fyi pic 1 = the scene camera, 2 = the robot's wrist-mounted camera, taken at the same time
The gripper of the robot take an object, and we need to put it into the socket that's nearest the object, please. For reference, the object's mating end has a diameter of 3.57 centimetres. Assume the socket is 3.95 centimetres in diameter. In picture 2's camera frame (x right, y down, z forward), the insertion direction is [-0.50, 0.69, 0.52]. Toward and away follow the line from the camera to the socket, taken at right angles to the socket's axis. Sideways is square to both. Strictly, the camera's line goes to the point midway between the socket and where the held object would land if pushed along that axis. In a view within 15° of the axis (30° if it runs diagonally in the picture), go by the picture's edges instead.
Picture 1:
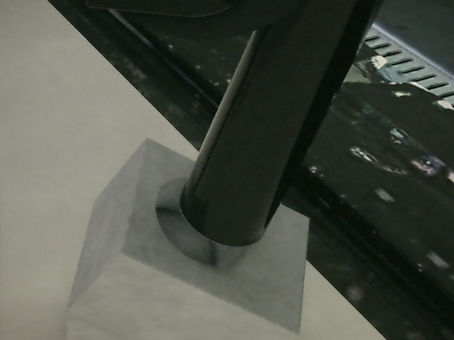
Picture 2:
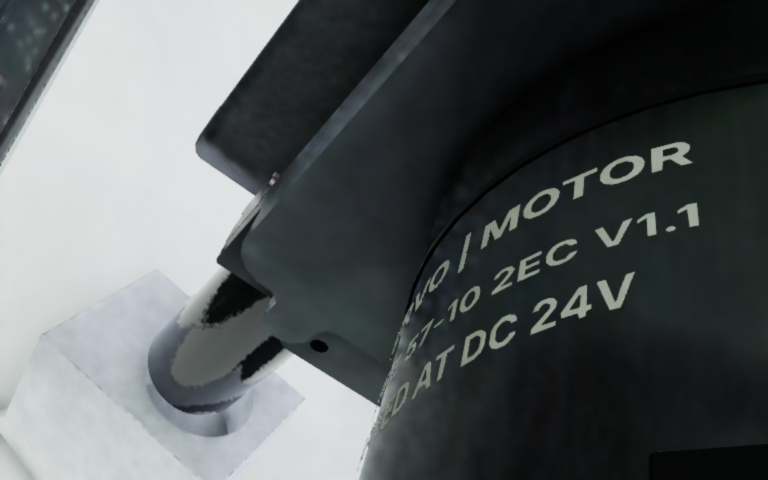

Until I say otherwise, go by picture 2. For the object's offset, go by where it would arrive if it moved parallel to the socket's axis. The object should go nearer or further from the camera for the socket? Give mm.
Nearer, 0.8 mm.

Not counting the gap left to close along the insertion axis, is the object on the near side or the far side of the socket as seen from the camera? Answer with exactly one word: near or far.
far

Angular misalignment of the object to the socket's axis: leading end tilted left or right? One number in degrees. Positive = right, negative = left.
-9

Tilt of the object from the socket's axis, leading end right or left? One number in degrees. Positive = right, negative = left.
-9

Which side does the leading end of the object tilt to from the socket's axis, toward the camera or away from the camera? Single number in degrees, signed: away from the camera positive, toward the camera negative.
13

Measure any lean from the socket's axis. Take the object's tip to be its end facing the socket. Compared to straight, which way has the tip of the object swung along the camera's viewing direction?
Away from the camera

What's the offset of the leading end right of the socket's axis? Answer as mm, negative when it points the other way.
-5.4

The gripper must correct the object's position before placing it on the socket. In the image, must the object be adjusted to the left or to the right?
To the right

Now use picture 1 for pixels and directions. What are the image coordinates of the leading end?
(222, 216)

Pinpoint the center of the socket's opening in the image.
(201, 220)

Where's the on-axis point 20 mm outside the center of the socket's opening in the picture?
(228, 192)

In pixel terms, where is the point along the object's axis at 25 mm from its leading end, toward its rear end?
(245, 167)

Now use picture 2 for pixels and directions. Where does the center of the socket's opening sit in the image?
(201, 388)

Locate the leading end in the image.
(195, 367)

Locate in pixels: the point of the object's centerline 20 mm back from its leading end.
(220, 345)

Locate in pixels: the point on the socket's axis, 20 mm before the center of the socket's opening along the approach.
(223, 353)

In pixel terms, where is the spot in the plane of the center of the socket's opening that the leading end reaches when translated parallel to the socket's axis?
(188, 379)

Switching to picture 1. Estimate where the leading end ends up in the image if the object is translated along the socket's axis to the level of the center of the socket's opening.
(213, 225)

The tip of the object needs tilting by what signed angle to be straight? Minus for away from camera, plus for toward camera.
-4°
